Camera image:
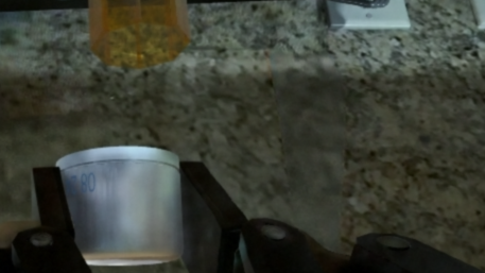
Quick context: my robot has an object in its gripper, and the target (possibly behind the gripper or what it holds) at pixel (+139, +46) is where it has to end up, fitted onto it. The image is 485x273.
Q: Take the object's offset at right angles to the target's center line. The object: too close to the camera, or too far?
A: Too far
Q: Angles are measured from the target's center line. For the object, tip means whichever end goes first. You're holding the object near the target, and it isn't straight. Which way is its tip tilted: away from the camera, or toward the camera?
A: toward
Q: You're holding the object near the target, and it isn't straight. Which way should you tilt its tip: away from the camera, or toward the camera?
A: away
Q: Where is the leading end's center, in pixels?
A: [116, 163]
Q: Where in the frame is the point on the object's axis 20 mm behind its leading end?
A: [120, 241]
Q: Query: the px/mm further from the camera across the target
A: 1.9
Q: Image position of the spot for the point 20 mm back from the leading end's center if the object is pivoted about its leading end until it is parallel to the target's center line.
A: [121, 240]
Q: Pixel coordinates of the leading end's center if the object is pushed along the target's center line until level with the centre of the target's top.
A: [109, 59]
